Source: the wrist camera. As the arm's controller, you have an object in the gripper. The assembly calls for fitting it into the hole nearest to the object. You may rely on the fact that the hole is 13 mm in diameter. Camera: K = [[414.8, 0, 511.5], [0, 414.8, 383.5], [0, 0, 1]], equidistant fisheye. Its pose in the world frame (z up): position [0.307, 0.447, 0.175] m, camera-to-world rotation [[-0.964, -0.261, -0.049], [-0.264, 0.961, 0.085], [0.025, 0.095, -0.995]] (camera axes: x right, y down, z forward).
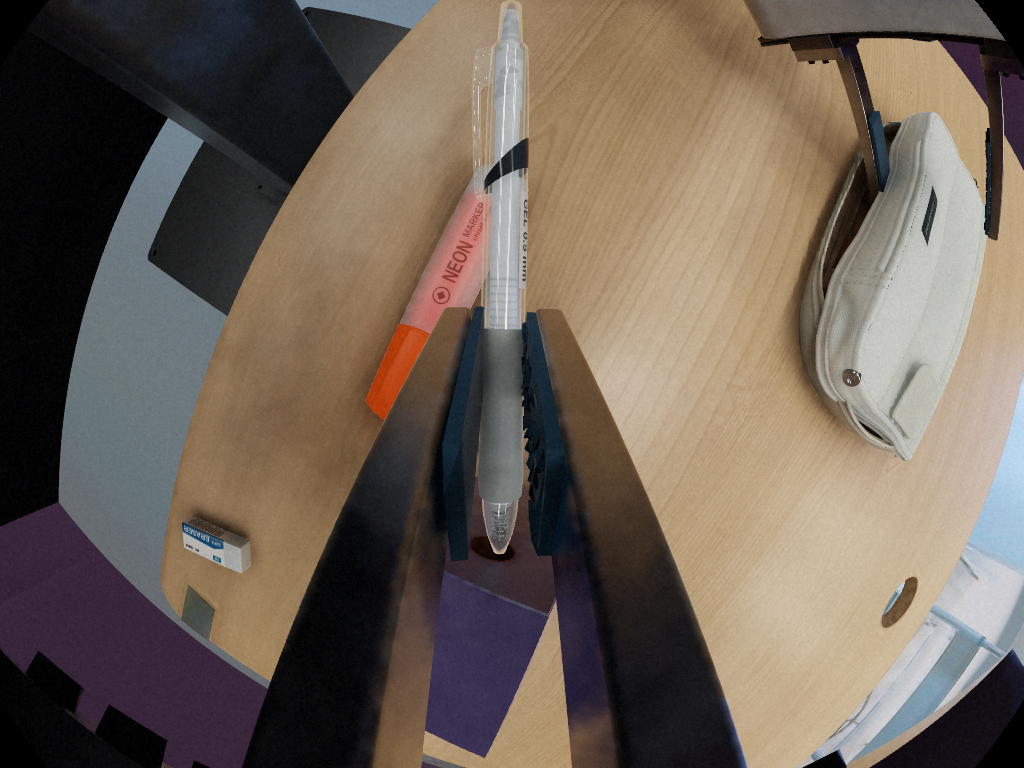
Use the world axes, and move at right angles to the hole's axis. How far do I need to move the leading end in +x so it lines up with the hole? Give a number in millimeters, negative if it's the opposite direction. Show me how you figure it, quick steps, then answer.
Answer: Move right ≈ -2.1 mm, along [-0.99, 0.00, 0.12]
Move away from the camera ≈ 3.7 mm, along [-0.12, 0.00, -0.99]
x: -2.1 × -0.99 + 3.7 × -0.12 = 1.6 mm
So: 1.6
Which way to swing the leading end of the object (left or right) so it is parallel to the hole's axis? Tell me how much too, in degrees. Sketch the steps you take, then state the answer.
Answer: Leading end at [499, 550]
50 mm back along its center line: [501, 366]
If it were straight, that would be at [552, 371]
The difference has a component of 48.7 px left
At about 4.2 px/mm, that's 48.7 / 4.2 = 11.6 mm
Its tail end leans asin(11.6 / 50) = 13° that way, so its leading end points right
So: Left, 13 degrees
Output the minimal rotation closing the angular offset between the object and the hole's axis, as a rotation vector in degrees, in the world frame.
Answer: [6, 0, -14]
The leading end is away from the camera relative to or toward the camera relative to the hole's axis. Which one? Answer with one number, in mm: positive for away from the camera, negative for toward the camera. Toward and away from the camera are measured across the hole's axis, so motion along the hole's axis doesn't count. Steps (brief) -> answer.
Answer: Leading end at [499, 550], hole at [492, 548]
Gap along the axis ≈ 1.8 mm
Pushed straight in, it lands at [497, 556]
Its miss has a component of 6.0 px toward the camera
Scale that way ≈ 1.65 px/mm
Offset = 6.0 / 1.65 = 3.6 mm
So: -3.6
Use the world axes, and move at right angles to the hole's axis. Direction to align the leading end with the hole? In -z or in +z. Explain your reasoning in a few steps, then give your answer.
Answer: Move right ≈ -2.1 mm, along [-0.99, 0.00, 0.12]
Move away from the camera ≈ 3.7 mm, along [-0.12, 0.00, -0.99]
z: -2.1 × 0.12 + 3.7 × -0.99 = -3.9 mm
So: -z
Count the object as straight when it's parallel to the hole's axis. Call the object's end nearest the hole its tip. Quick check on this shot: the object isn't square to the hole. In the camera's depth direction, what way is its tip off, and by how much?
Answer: Away from the camera, 8°
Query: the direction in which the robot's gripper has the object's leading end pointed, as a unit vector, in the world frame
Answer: [-0.25, 0.96, -0.11]
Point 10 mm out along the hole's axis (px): [501, 517]
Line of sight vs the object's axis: 55 degrees
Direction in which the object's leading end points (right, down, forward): [-0.02, 0.98, 0.20]
